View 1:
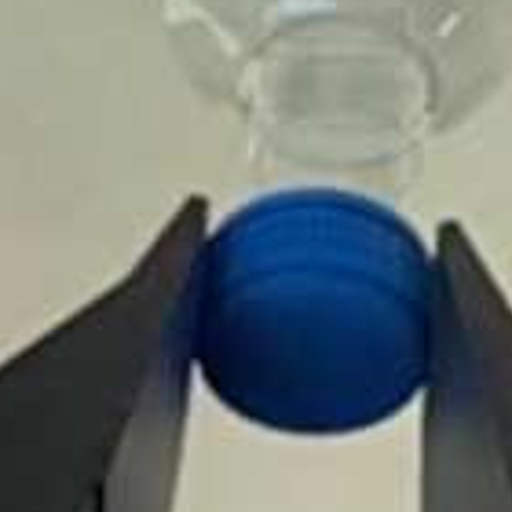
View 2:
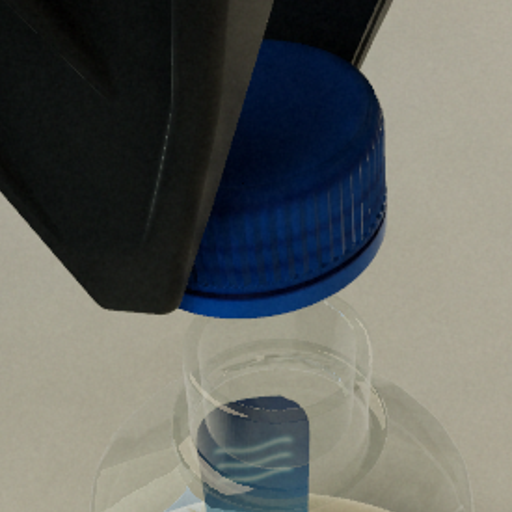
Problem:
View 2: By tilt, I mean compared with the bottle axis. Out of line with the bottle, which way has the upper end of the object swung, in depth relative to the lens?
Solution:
Away from the lens
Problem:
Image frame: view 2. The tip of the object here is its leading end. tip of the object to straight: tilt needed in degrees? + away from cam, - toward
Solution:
+2.1°
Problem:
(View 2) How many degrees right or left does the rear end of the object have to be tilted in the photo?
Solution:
3.8° right.
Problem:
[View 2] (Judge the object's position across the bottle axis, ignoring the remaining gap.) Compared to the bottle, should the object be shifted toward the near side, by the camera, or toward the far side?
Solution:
Toward the far side, 1.2 mm.
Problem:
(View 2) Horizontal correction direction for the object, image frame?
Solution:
right
